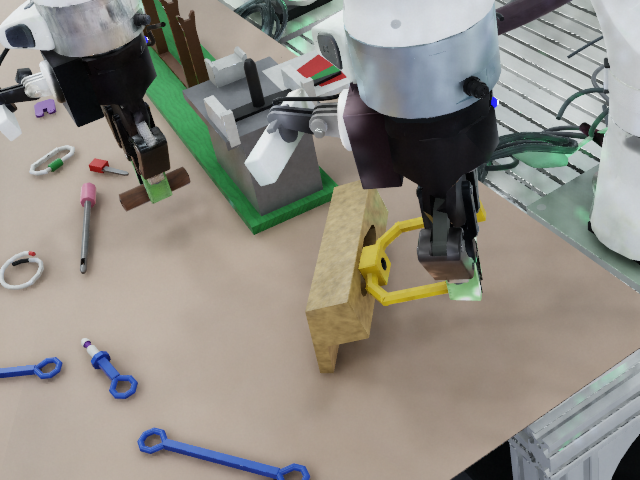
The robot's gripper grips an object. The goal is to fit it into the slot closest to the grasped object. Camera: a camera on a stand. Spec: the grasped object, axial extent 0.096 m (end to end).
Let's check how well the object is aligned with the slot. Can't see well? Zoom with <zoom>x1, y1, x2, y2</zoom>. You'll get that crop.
<zoom>340, 190, 510, 360</zoom>
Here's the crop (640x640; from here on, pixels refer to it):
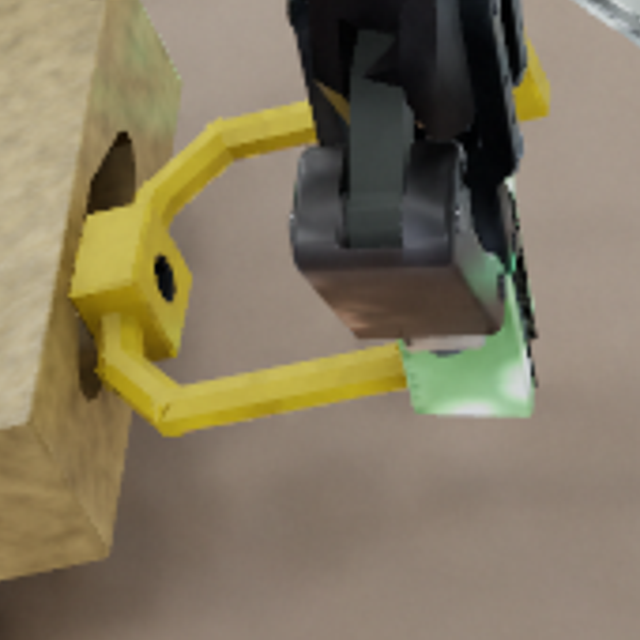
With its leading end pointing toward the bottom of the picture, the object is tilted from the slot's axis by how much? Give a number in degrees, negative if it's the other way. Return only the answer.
-1
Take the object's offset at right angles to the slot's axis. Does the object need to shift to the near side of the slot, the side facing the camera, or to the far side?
far
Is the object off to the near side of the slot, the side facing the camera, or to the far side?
near
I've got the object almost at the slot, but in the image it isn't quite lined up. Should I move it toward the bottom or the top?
top
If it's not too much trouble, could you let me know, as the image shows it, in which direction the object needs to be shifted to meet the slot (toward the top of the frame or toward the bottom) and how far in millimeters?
Toward the top of the frame, 6 mm
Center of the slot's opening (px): (107, 261)
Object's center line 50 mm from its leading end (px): (313, 246)
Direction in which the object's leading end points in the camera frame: [-0.88, 0.21, 0.42]
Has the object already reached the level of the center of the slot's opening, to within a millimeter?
Yes
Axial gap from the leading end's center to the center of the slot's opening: 1 mm
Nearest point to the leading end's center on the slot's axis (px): (111, 260)
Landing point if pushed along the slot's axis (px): (93, 294)
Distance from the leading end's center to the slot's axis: 15 mm
